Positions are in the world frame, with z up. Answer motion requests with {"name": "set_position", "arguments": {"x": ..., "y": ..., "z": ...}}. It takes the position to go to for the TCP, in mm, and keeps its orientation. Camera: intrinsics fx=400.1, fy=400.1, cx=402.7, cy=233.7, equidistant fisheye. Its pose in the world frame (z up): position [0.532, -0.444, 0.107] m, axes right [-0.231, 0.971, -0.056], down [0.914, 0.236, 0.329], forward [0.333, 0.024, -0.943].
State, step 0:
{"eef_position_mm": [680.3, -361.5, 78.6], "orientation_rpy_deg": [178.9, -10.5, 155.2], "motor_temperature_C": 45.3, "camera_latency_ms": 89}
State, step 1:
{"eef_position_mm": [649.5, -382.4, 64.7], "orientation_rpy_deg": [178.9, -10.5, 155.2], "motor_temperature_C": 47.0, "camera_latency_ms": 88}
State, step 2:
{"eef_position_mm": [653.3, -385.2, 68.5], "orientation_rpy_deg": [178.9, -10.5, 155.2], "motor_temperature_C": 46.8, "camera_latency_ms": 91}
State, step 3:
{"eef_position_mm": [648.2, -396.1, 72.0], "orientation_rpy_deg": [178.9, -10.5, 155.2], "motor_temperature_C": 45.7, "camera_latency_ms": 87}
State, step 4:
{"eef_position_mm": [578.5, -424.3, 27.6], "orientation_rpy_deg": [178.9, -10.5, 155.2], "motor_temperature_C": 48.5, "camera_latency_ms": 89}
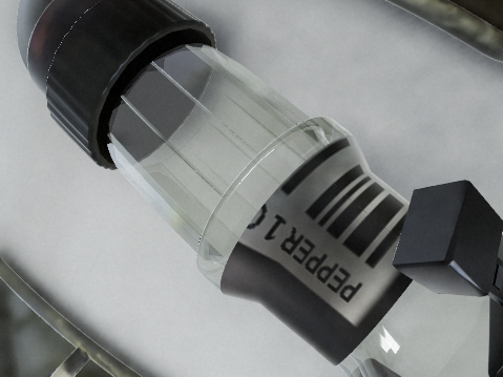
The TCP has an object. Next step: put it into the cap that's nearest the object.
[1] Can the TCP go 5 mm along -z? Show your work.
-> Now at [578.5, -424.3, 27.6]
Move by [0.0, 0.0, -5.0]
x: 578.5 + 0.0 = 578.5
y: -424.3 + 0.0 = -424.3
z: 27.6 - 5.0 = 22.6
Final answer: {"name": "set_position", "arguments": {"x": 578.5, "y": -424.3, "z": 22.6}}

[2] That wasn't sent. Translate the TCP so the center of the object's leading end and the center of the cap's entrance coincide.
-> {"name": "set_position", "arguments": {"x": 576.5, "y": -428.6, "z": 27.2}}

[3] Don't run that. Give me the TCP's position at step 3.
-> [648.2, -396.1, 72.0]

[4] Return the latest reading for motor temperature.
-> 48.5 C
